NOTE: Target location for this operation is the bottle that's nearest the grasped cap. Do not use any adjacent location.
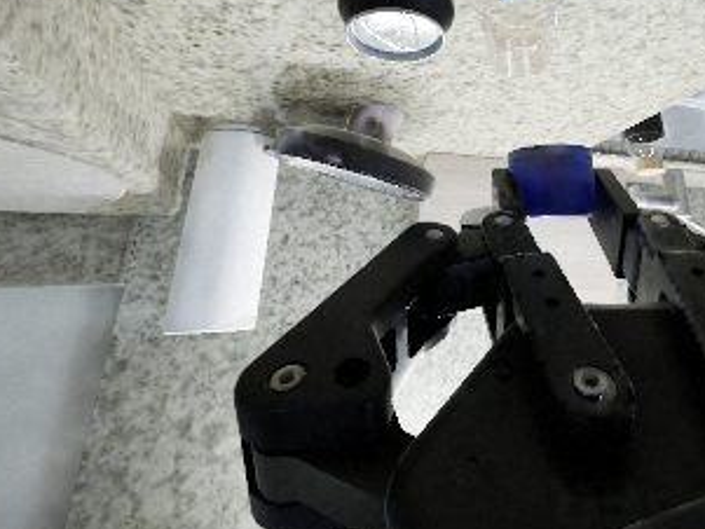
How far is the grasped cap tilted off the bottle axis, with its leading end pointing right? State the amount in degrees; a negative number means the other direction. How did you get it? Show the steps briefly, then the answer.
Leading end at [548, 152]
20 mm back along its center line: [552, 208]
If it were straight, that would be at [553, 208]
The difference has a component of 1.1 px left
At about 2.89 px/mm, that's 1.1 / 2.89 = 0.4 mm
Its back end leans asin(0.4 / 20) = 1° that way, so its leading end points right
=> 1
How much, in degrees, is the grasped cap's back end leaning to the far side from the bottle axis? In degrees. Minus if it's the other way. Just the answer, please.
5
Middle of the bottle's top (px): [521, 63]
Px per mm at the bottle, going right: 2.6
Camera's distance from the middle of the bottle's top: 18.0 cm
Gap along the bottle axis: 35.9 mm
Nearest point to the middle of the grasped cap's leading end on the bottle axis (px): [527, 152]
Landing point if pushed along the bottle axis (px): [541, 65]
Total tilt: 5°
